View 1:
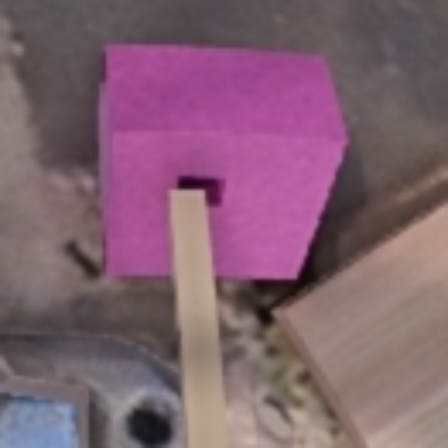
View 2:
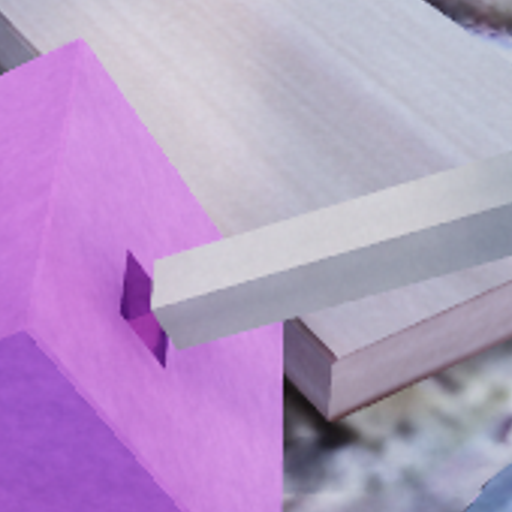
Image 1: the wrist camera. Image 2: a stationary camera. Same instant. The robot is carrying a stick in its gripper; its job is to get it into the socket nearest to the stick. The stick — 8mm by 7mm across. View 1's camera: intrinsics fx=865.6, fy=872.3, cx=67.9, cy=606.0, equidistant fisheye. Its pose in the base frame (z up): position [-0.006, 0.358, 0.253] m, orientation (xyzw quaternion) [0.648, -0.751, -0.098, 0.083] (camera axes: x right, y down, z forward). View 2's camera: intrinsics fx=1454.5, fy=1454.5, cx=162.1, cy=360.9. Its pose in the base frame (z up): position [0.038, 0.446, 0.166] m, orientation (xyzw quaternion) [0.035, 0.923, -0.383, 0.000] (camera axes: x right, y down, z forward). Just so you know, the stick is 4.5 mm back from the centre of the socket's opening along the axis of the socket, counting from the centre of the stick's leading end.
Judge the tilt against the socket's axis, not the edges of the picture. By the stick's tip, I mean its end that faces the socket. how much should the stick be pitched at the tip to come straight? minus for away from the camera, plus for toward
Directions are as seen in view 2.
-4°
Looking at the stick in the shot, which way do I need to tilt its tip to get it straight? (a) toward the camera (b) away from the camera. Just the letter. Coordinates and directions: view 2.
b
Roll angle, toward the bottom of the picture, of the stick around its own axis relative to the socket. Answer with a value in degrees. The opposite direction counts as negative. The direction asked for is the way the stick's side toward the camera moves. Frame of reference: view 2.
1
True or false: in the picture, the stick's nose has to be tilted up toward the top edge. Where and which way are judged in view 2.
False
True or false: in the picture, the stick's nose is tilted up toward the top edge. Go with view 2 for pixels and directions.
True
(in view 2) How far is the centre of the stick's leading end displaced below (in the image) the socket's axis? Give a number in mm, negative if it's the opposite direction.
0
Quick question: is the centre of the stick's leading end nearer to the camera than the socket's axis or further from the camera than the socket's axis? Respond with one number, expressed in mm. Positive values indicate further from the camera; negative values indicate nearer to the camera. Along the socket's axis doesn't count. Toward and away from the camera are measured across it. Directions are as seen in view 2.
-5
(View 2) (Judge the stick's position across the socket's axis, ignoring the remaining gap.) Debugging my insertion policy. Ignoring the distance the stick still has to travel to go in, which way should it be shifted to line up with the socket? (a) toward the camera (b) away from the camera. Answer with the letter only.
b
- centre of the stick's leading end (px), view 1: [185, 198]
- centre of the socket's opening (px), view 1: [200, 191]
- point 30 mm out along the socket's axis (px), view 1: [212, 295]
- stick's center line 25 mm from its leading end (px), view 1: [194, 291]
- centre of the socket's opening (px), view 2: [146, 308]
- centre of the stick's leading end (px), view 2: [165, 305]
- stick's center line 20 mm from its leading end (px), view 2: [333, 255]
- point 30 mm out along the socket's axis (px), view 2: [382, 218]
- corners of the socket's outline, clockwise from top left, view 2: [127, 248], [171, 304], [165, 370], [119, 313]
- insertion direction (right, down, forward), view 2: [-0.86, 0.32, 0.40]
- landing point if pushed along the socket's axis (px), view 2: [131, 318]
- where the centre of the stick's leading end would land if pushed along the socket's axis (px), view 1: [183, 183]
